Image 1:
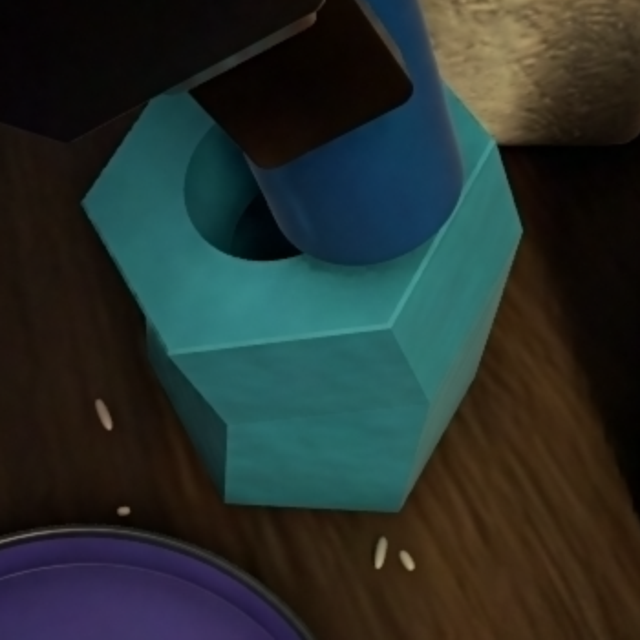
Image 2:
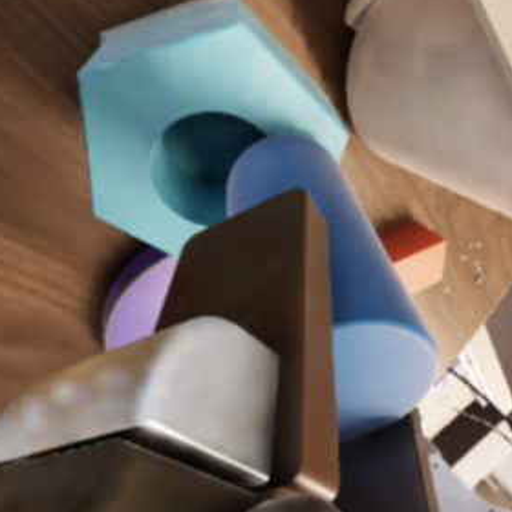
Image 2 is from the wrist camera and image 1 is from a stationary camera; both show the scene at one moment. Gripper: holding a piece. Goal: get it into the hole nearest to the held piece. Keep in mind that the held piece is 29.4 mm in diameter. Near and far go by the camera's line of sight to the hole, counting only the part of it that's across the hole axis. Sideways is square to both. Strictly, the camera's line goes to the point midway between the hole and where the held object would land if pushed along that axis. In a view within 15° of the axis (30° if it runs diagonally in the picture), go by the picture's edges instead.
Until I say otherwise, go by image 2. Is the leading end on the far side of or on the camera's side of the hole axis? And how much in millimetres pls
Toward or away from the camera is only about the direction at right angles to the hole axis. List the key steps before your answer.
Image 2: leading end at (286, 190), hole at (218, 176)
Image 1: leading end at (368, 185), hole at (279, 171)
Let g be the gap along the axis, d the offset away from image 2's camera, and s the offset to the right in image 2
s ≈ 16.4 mm
In image 2 it looks 2.4 mm out along the axis: 0.49 g + 0.86 d - 0.14 s = 2.4
In image 1 it looks -8.3 mm out along the axis: 0.6 g - 0.62 d - 0.51 s = -8.3
Solving: g = 3.6 mm, d = 3.4 mm
Answer: far side, 3.4 mm

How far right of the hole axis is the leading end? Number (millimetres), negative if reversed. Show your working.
Leading end at (286, 190), hole at (218, 176)
Gap along the axis ≈ 3.6 mm
Pushed straight in, it lands at (284, 183)
Its miss has a component of 64.5 px right
Scale that way ≈ 3.93 px/mm
Offset = 64.5 / 3.93 = 16.4 mm
Answer: 16.4

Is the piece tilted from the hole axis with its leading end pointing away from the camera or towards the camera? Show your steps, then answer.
Leading end at (286, 190)
50 mm back along its center line: (326, 342)
If it were straight, that would be at (322, 355)
The difference has a component of 12.2 px towards the camera
At about 3.61 px/mm, that's 12.2 / 3.61 = 3.4 mm
Its tail end leans asin(3.4 / 50) = 4° that way, so its leading end points away from the camera
Answer: away
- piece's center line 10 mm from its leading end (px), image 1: (353, 146)
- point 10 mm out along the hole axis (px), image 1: (260, 136)
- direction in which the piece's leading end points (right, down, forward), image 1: [0.24, 0.57, 0.79]
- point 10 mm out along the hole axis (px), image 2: (218, 198)
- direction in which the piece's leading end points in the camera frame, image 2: [-0.18, -0.64, 0.75]
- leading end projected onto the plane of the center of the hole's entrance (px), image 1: (373, 197)

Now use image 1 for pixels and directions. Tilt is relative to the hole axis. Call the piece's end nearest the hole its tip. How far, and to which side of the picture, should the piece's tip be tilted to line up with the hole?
3° to the right
